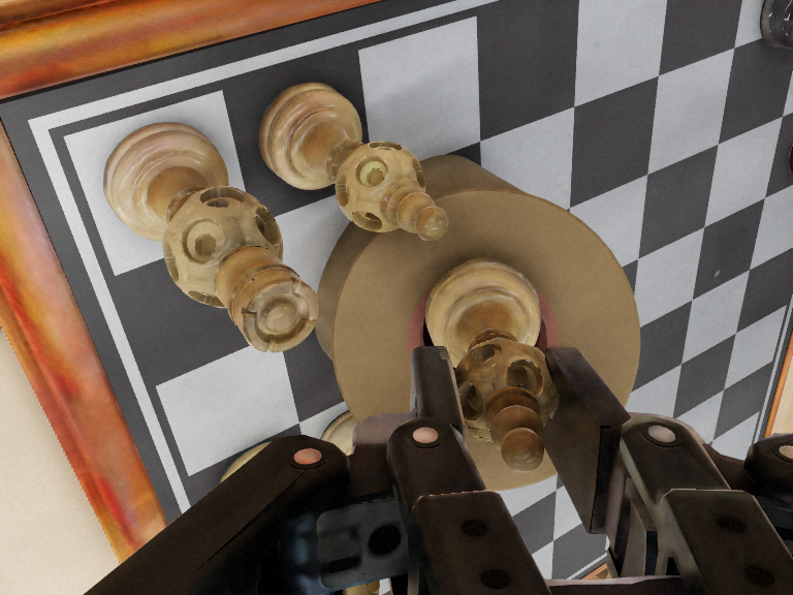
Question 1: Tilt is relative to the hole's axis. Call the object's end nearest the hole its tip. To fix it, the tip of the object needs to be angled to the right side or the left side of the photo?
It needs to be angled to the right side.

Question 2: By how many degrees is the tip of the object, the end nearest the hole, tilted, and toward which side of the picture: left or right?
5° to the left

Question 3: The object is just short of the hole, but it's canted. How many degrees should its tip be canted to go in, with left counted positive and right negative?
-5°

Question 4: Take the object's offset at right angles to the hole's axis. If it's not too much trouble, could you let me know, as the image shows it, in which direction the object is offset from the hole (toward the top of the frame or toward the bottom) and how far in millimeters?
Toward the top of the frame, 8.9 mm

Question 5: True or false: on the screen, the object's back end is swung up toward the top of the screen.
False

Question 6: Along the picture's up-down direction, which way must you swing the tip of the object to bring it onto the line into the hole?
Downward

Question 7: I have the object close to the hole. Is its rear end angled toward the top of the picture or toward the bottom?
Bottom
